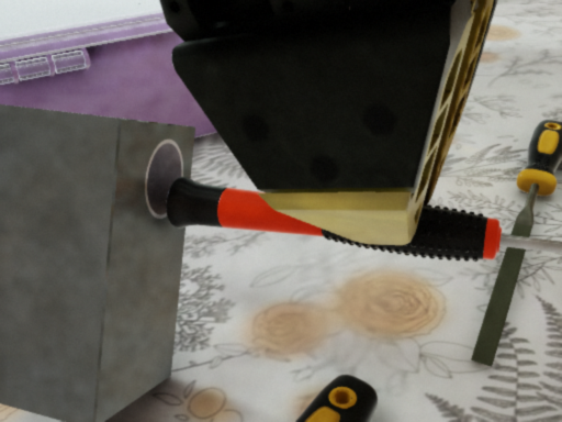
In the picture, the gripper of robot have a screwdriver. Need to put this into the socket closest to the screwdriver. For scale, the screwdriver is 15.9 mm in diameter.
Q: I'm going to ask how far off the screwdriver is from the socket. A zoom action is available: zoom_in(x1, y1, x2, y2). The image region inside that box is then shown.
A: zoom_in(130, 110, 360, 340)
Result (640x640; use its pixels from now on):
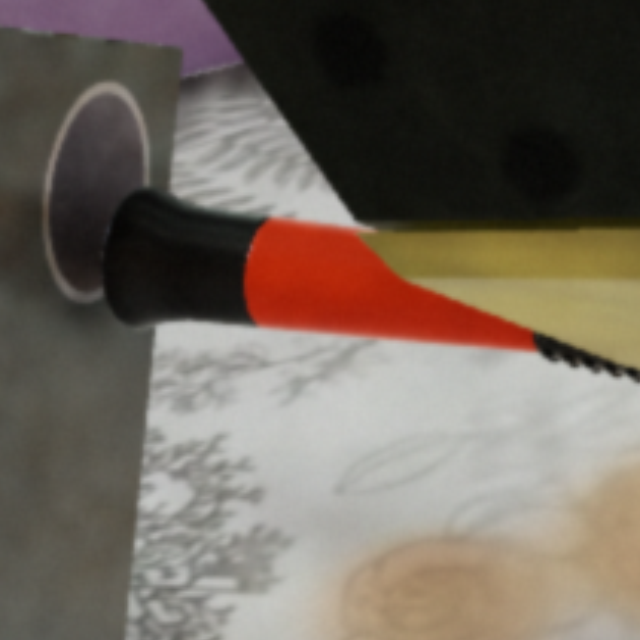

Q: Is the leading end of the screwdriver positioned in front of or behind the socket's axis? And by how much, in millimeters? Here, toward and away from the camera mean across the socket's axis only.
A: Behind, 5.7 mm

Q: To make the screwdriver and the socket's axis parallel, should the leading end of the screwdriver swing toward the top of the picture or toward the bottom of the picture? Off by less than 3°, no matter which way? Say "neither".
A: neither

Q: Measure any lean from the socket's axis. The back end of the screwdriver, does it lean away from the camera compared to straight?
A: No

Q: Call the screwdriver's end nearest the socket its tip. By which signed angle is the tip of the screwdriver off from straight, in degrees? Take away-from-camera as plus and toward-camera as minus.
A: +4°
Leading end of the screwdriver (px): [131, 255]
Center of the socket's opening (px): [99, 193]
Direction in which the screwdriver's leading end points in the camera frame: [-0.93, -0.11, 0.35]
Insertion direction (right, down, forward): [-0.95, -0.14, 0.29]
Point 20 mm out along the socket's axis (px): [270, 217]
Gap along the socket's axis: 2.1 mm
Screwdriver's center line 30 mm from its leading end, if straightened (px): [386, 295]
